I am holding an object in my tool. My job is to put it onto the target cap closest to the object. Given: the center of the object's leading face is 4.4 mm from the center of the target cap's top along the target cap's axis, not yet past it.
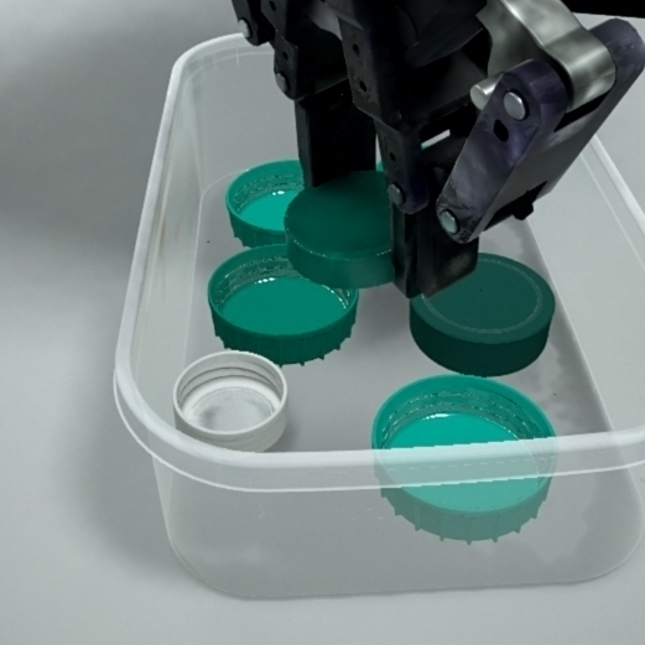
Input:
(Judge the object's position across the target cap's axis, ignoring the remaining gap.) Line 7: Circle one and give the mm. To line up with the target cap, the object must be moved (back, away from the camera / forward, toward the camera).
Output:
Forward, toward the camera, 15.0 mm
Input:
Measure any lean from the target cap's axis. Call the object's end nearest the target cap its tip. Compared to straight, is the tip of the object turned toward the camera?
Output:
No
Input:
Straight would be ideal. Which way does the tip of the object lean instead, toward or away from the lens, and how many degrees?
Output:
Away from the lens, 3.2°
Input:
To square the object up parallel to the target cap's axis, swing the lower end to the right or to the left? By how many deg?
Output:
left, 7.1°
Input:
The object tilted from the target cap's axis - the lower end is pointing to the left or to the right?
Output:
right
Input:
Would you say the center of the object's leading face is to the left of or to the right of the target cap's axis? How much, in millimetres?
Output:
right, 21.2 mm
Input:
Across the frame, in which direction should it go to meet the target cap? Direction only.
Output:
left
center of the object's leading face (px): [360, 240]
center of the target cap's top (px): [283, 285]
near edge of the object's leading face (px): [363, 289]
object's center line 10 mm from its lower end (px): [356, 212]
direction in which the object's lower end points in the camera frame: [0.12, 0.82, 0.56]
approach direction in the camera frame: [0.00, 0.86, 0.52]
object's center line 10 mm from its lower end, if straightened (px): [361, 211]
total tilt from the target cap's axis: 7.8°
